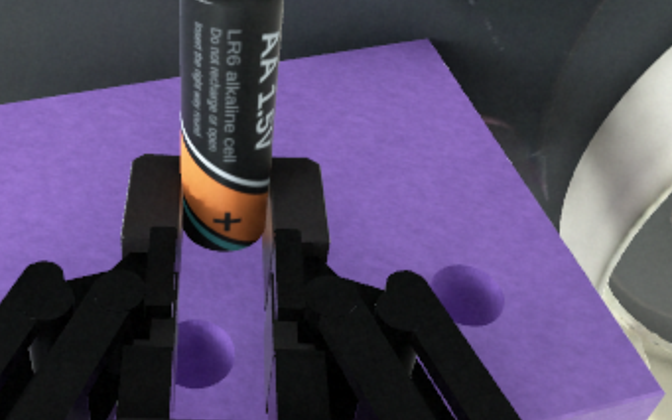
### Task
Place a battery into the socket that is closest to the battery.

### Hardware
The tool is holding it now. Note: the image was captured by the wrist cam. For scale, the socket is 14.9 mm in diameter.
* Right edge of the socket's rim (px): (235, 354)
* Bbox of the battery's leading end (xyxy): [183, 200, 263, 258]
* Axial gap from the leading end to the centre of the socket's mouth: 33.7 mm
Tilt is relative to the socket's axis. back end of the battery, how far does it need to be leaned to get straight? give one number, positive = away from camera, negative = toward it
-5.1°
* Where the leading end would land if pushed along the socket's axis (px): (217, 340)
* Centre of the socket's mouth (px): (195, 353)
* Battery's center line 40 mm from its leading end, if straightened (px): (233, 41)
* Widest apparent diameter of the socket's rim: 79 px
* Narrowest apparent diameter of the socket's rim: 69 px
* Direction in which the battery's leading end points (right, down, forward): [-0.02, 0.77, 0.64]
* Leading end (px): (223, 228)
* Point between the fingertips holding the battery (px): (224, 176)
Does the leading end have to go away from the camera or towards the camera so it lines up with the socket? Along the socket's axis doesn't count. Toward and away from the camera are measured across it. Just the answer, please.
Towards
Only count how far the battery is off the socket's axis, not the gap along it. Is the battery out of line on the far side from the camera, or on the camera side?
On the far side from the camera, 3.0 mm.
